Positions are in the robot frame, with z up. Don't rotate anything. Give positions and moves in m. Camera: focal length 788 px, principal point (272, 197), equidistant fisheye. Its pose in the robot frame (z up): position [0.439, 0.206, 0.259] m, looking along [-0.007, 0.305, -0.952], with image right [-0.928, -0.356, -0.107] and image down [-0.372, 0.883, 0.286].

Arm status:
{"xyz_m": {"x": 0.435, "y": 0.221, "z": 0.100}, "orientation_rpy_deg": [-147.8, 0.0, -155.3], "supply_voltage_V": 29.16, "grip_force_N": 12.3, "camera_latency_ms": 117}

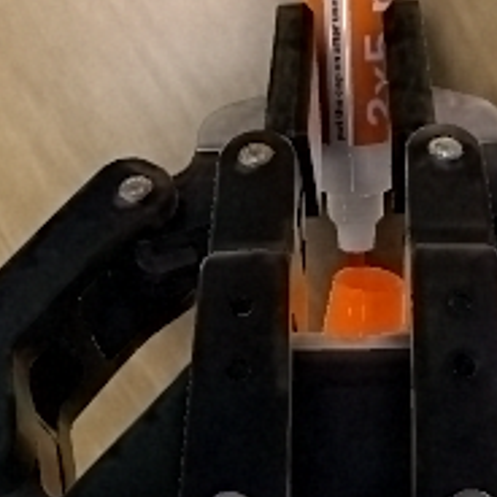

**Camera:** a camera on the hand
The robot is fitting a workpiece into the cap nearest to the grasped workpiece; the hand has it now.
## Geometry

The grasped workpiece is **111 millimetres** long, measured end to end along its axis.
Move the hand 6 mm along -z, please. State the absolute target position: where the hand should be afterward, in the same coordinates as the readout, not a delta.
{"x": 0.435, "y": 0.221, "z": 0.094}
